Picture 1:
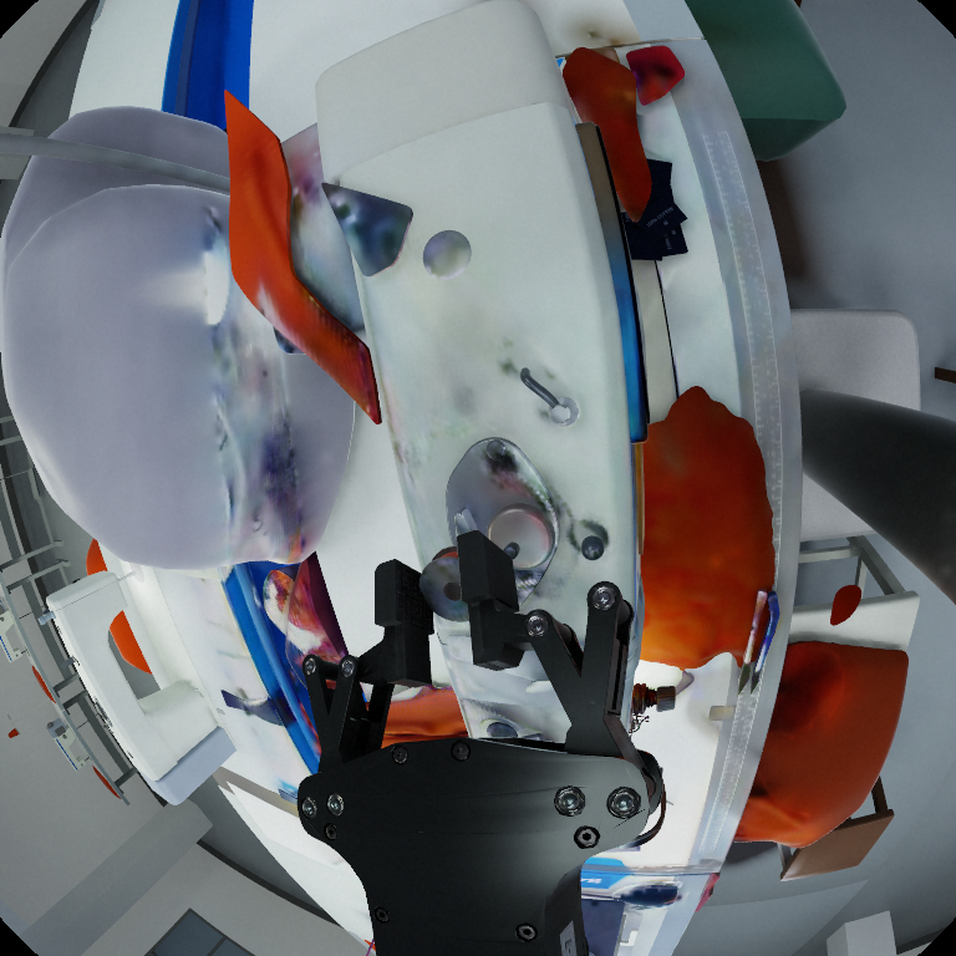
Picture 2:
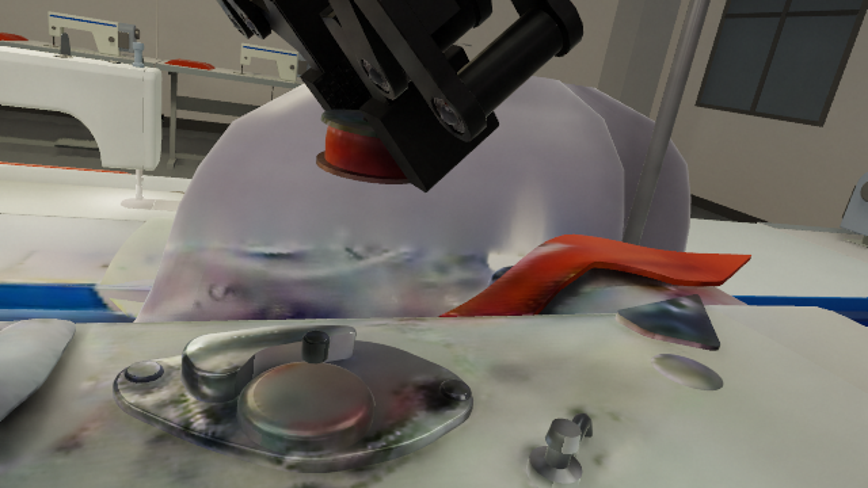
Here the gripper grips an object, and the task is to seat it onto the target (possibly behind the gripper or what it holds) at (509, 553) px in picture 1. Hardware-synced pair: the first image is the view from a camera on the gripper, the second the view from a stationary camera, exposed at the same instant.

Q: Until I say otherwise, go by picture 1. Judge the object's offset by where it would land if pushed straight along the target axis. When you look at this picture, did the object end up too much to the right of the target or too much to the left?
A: left
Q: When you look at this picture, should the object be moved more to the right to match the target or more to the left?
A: right
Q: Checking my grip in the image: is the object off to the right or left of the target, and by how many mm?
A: Left, 5.1 mm
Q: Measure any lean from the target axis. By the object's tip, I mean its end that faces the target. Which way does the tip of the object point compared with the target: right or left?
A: Left
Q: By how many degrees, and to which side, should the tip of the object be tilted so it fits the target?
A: 4° to the right
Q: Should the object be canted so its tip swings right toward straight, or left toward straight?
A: Right
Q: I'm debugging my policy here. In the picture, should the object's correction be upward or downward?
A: Downward
